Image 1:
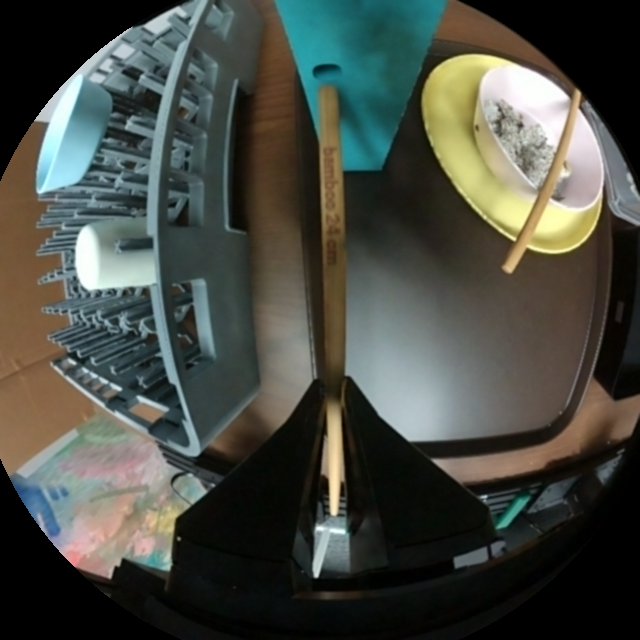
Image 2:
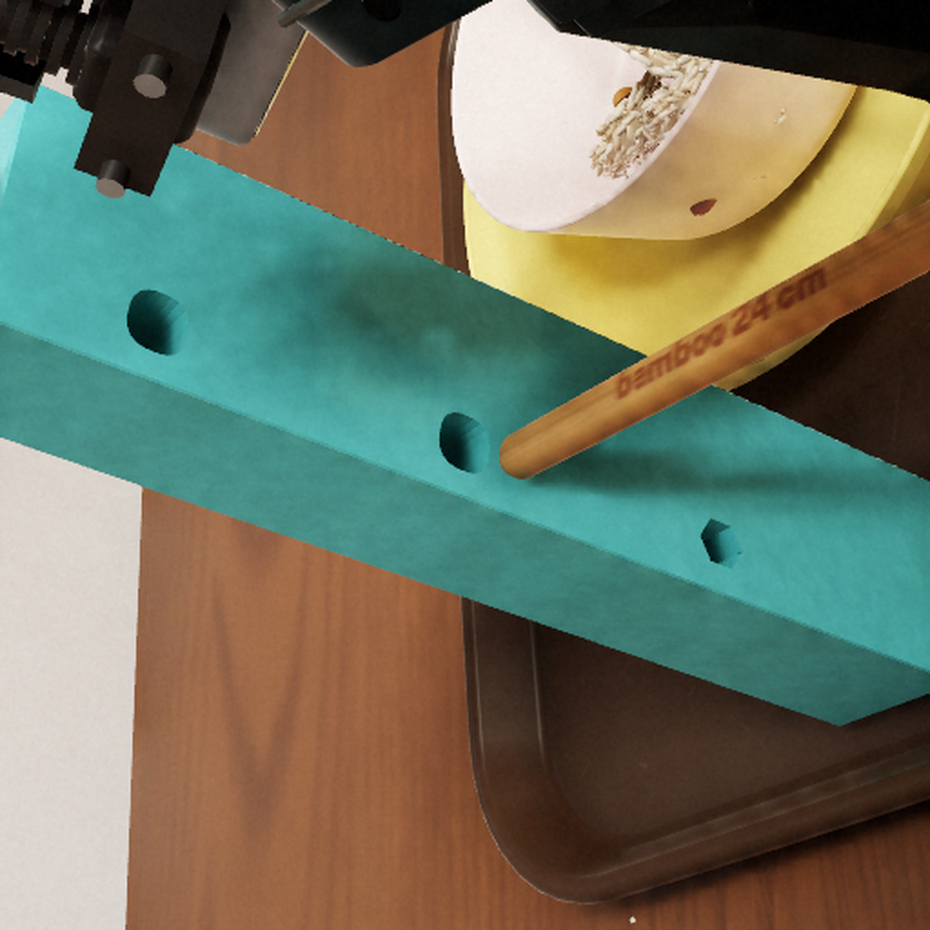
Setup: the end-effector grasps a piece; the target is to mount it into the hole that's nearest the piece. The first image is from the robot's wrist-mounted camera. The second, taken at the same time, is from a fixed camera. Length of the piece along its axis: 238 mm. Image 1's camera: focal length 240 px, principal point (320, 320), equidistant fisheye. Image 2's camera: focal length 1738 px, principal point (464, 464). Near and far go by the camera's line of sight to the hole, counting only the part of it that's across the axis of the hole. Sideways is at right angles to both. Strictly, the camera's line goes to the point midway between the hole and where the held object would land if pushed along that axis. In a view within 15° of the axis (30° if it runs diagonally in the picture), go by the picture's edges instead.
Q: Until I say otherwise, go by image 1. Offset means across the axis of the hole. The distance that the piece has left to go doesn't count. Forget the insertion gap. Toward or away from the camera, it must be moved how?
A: Toward the camera
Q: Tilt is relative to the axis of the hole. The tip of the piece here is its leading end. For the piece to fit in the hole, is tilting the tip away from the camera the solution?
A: Yes
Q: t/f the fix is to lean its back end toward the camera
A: true
